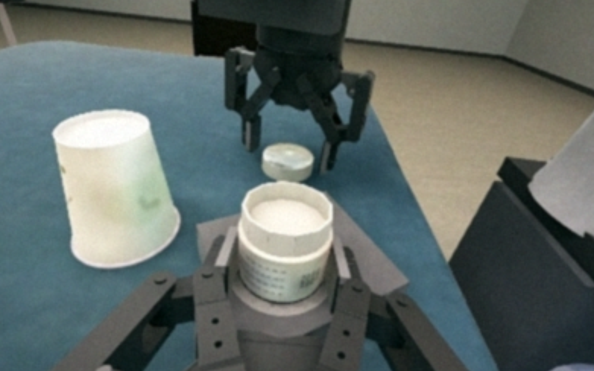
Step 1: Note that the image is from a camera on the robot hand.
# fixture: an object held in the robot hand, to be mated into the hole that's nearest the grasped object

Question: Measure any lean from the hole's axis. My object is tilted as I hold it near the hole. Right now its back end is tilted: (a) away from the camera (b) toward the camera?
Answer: a
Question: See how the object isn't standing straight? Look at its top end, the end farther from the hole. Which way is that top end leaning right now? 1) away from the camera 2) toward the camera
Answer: 1
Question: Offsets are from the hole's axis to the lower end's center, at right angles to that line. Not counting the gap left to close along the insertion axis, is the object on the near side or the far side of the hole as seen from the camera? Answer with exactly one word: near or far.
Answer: near
